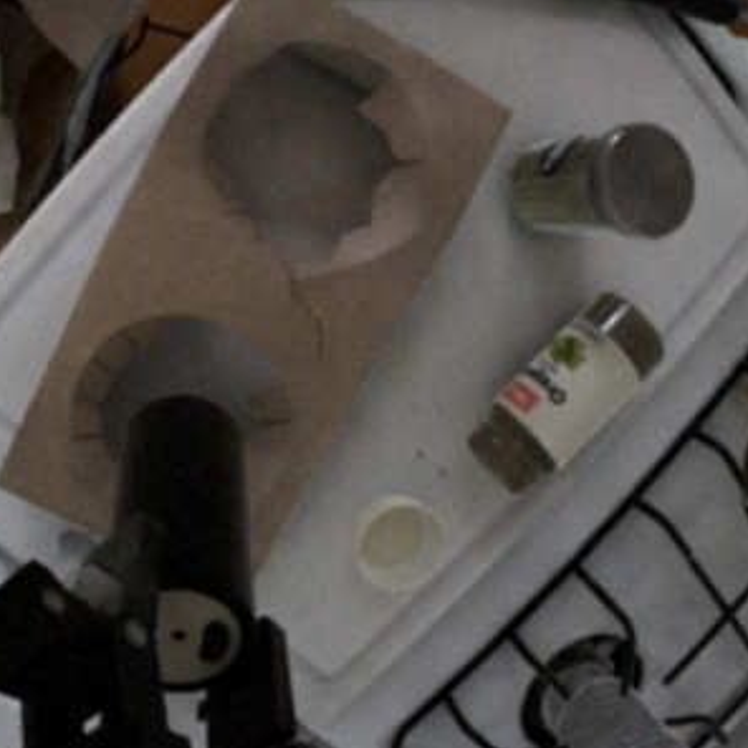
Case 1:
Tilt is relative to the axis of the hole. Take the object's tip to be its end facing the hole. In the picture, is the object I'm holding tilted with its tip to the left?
No

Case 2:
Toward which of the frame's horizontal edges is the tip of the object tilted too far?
Toward the top edge

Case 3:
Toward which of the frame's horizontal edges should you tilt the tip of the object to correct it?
Toward the bottom edge

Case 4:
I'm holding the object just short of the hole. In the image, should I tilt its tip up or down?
Down
